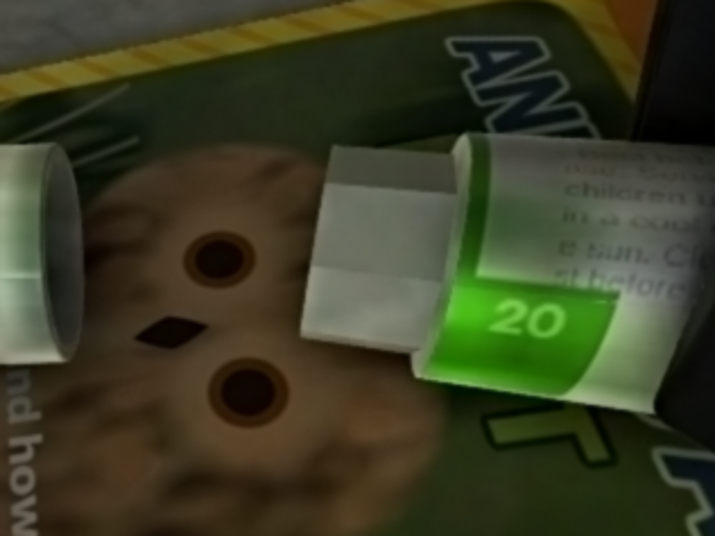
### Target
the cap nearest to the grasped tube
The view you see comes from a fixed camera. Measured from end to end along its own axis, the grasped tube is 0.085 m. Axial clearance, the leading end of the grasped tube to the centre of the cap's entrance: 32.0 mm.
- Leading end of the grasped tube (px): (315, 246)
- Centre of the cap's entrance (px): (66, 255)
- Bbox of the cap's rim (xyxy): [44, 157, 82, 349]
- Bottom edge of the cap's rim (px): (70, 348)
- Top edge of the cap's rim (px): (61, 157)
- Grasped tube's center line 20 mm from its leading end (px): (493, 265)
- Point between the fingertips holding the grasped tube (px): (666, 331)
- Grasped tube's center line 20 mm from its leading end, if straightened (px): (486, 239)
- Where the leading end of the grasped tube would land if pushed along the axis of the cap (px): (62, 255)
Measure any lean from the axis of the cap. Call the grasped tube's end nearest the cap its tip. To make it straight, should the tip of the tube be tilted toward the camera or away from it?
The tip should be tilted 10° toward the camera.
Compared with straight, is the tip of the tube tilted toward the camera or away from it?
The tip is tilted 10° away from the camera.
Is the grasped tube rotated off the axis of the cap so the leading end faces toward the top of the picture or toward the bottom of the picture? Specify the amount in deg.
Up, 9 degrees
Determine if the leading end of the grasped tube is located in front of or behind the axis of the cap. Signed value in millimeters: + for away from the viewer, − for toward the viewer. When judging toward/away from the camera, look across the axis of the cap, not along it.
-2
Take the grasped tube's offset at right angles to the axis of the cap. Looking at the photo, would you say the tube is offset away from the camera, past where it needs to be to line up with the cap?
No
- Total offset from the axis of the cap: 2 mm
